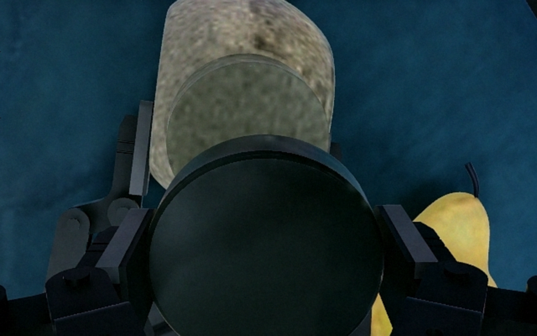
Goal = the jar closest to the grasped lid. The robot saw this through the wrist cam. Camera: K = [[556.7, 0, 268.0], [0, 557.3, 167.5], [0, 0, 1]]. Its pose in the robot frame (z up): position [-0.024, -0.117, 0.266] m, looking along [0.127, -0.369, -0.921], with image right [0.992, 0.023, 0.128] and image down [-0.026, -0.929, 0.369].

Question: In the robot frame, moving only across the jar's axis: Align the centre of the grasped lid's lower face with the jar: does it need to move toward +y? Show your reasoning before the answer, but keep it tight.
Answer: Move to the right ≈ 2.8 mm, along [0.97, 0.25, 0.00]
Move away from the viewer ≈ -14.3 mm, along [0.25, -0.97, 0.00]
y: 2.8 × 0.25 + -14.3 × -0.97 = 14.6 mm
Final answer: Yes
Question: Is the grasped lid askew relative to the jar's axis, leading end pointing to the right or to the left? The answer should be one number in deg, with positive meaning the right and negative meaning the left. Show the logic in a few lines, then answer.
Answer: Leading end at (264, 237)
10 mm back along its center line: (264, 254)
If it were straight, that would be at (269, 256)
The difference has a component of 4.0 px to the left
At about 3.79 px/mm, that's 4.0 / 3.79 = 1.1 mm
Its back end leans asin(1.1 / 10) = 6° that way, so its leading end points to the right
Final answer: 6
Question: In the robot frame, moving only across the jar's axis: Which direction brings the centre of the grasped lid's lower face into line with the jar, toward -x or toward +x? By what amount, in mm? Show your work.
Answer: Move to the right ≈ 2.8 mm, along [0.97, 0.25, 0.00]
Move away from the viewer ≈ -14.3 mm, along [0.25, -0.97, 0.00]
x: 2.8 × 0.97 + -14.3 × 0.25 = -0.9 mm
Final answer: -x, 0.9 mm
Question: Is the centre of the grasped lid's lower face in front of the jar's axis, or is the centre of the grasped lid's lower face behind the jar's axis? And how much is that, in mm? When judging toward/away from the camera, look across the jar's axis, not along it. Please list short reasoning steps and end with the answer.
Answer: Leading end at (264, 237), jar at (249, 144)
Gap along the axis ≈ 37.1 mm
Pushed straight on, it lands at (251, 185)
Its miss has a component of 39.5 px away from the viewer
Scale that way ≈ 2.75 px/mm
Offset = 39.5 / 2.75 = 14.4 mm
Final answer: Behind, 14.4 mm
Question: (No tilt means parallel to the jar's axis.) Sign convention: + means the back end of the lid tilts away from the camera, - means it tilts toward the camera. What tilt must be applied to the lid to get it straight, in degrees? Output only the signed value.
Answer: +5
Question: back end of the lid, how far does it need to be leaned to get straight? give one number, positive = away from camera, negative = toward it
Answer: +5°
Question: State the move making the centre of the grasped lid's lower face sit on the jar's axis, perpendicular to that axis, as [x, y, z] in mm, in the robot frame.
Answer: [-0.9, 14.6, 0.0]
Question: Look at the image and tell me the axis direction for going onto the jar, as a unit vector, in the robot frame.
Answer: [0.00, 0.00, -1.00]
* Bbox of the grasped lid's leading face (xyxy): [156, 133, 372, 330]
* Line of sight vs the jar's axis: 20°
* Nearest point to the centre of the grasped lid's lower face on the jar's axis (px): (262, 190)
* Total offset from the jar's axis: 14.6 mm
